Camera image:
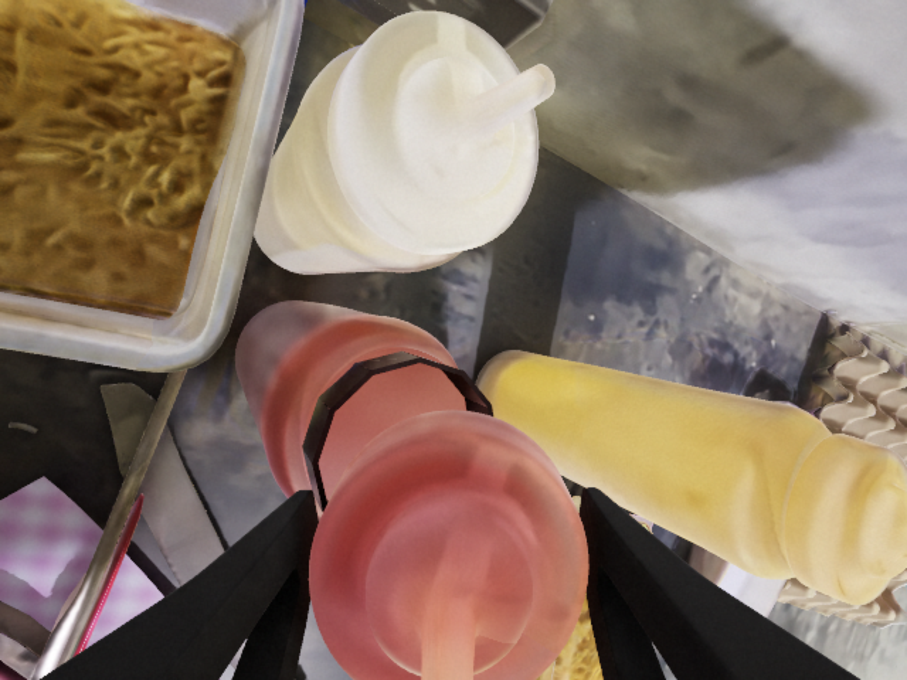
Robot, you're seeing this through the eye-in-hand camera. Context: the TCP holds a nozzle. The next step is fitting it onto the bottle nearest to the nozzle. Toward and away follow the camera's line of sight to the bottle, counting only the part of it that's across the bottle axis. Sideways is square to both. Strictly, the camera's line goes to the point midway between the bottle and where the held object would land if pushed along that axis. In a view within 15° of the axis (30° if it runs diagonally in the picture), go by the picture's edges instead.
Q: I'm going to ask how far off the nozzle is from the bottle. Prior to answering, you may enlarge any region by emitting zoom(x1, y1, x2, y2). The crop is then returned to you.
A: zoom(260, 190, 750, 680)
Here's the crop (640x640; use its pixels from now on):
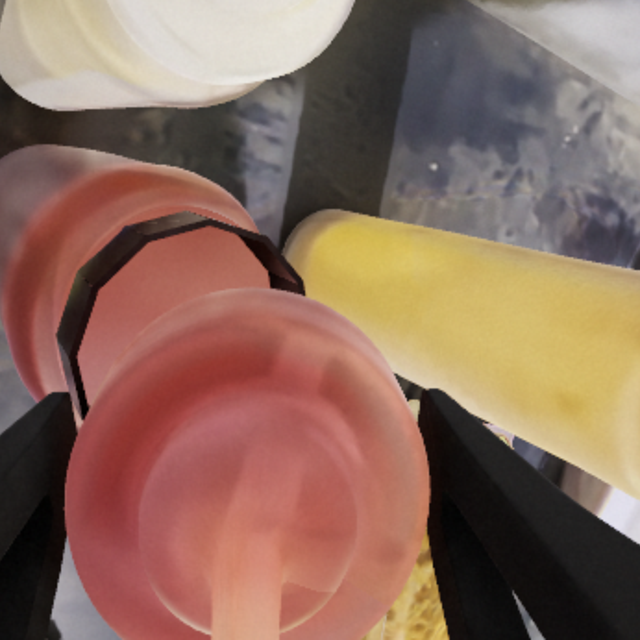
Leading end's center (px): (247, 452)
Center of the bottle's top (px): (201, 346)
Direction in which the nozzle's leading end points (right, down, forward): [0.00, -0.10, 0.99]
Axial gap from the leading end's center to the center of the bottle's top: 21.4 mm
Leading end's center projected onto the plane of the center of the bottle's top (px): (200, 403)

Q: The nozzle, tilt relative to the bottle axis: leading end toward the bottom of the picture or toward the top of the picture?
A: Up

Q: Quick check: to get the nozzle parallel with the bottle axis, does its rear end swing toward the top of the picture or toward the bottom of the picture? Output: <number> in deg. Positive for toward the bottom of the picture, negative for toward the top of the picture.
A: -18

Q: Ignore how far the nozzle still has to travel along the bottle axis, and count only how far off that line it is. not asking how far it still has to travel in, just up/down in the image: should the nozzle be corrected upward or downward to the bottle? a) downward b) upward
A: b

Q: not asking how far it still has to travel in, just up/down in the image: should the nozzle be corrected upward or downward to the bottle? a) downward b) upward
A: b

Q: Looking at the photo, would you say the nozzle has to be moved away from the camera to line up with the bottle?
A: No

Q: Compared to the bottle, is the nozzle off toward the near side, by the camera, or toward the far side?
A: Toward the far side, 8.1 mm.

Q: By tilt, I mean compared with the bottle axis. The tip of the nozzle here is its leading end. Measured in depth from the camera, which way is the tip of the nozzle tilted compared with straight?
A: Away from the camera
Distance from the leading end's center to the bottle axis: 11.3 mm
